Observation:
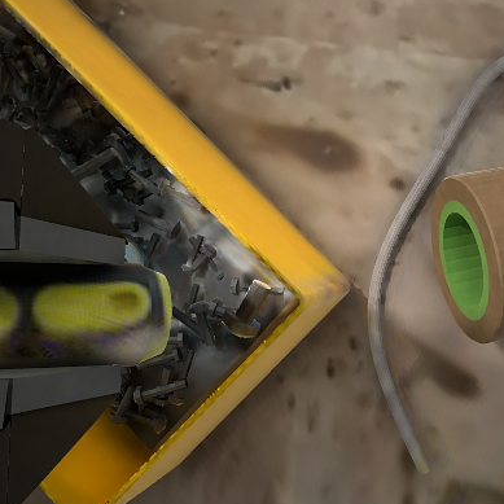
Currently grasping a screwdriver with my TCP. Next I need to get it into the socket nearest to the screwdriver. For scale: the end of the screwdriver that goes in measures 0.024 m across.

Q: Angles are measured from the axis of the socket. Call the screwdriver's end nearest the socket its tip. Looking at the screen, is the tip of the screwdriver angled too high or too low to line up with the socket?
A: Too low
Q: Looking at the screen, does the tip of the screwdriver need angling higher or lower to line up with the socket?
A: Higher
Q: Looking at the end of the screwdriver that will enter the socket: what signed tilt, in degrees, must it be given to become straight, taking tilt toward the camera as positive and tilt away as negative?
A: 20.1°
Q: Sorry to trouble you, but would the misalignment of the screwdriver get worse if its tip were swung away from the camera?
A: Yes
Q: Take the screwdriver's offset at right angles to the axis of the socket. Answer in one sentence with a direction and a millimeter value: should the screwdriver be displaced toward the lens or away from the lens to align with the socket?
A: It should be displaced 3.0 mm toward the lens.
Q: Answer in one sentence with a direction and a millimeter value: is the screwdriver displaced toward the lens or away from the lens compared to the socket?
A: It is displaced 3.0 mm away from the lens.
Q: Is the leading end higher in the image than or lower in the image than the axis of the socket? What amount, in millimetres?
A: higher, 2.2 mm
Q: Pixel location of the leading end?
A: (165, 313)
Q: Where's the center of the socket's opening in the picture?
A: (462, 260)
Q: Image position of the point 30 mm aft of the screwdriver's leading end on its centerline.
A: (23, 315)
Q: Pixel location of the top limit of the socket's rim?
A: (451, 212)
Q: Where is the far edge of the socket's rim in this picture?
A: (445, 263)
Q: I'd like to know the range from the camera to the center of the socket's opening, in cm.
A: 18.6 cm
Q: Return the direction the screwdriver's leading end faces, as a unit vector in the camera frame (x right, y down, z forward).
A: [0.81, 0.05, 0.58]
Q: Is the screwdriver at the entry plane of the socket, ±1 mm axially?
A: no
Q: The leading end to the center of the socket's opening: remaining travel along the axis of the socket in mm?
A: 75.5 mm
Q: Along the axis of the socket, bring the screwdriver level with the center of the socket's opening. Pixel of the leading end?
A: (456, 253)
